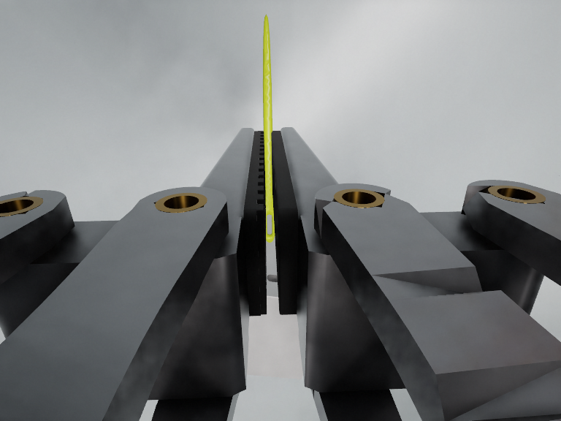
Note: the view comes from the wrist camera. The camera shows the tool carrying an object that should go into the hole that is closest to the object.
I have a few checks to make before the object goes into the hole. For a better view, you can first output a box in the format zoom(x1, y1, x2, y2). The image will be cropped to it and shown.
zoom(180, 130, 360, 310)
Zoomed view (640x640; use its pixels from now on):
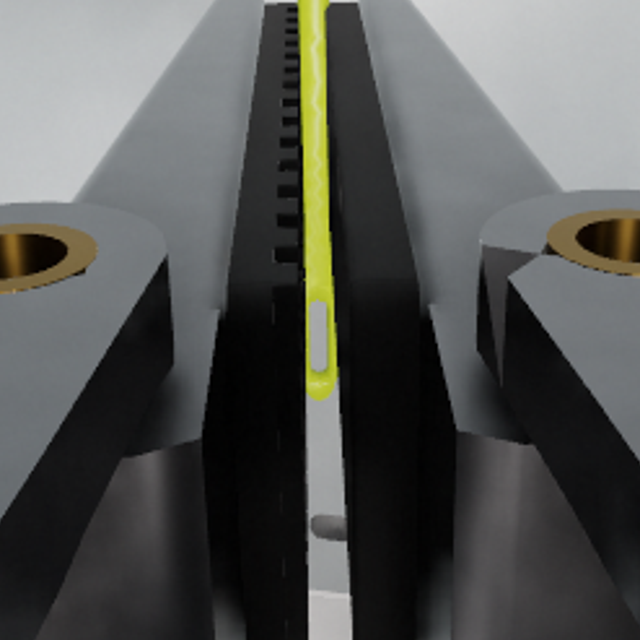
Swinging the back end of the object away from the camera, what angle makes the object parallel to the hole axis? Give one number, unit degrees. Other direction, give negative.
1
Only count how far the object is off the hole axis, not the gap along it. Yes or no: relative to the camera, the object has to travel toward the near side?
No
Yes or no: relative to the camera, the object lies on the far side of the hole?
No
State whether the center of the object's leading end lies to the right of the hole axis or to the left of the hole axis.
left
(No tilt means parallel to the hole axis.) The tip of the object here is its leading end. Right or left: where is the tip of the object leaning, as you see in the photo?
right
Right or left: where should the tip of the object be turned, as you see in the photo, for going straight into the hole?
left
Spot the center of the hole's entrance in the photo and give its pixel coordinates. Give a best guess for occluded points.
x=335, y=527
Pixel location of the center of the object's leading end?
x=319, y=398
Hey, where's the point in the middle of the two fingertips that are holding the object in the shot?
x=314, y=116
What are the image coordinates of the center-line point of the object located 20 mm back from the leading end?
x=316, y=224
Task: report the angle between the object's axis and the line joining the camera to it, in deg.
56
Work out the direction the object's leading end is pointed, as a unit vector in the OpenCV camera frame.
[0.00, 0.88, 0.47]
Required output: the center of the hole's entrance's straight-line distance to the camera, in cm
14.1 cm
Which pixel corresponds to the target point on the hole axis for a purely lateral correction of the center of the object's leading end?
x=368, y=389
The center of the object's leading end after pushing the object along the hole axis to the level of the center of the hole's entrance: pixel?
x=289, y=539
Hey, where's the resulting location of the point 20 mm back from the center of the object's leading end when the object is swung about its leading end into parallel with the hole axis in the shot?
x=356, y=227
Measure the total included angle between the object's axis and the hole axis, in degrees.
11
